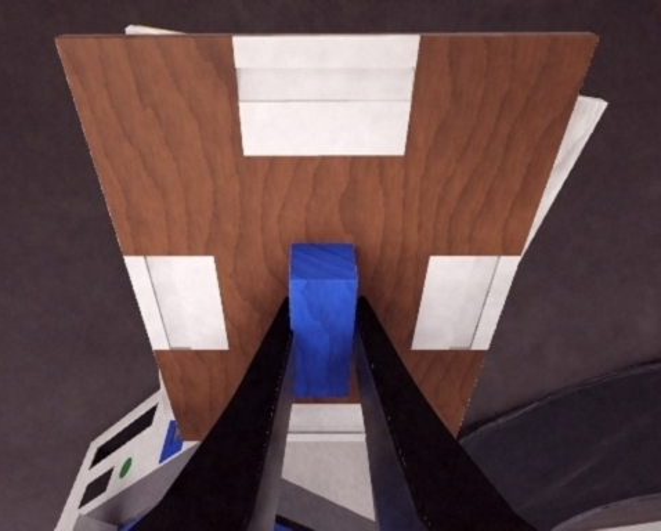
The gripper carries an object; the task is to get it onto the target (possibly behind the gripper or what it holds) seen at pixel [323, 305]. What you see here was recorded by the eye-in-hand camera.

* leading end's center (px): (320, 297)
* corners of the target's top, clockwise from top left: (122, 25), (611, 101), (420, 440), (162, 420)
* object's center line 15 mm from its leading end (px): (321, 334)
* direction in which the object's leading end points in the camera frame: [0.00, -0.60, 0.80]
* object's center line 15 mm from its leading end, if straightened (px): (321, 335)
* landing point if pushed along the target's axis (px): (320, 290)
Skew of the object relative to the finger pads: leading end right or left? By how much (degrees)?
0 deg
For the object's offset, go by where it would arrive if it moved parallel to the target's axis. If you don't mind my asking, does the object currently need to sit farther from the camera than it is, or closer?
farther
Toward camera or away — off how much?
6 mm toward the camera.
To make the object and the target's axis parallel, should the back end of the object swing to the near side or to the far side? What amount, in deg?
far side, 1 deg
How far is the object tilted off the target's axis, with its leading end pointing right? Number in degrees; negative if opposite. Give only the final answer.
0
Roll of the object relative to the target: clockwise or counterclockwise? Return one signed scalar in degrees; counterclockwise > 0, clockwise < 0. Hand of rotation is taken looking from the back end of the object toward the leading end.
8
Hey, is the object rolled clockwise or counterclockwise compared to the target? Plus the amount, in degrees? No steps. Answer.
counterclockwise, 8 deg
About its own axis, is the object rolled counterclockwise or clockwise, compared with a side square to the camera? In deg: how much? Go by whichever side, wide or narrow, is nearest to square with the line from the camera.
clockwise, 2 deg
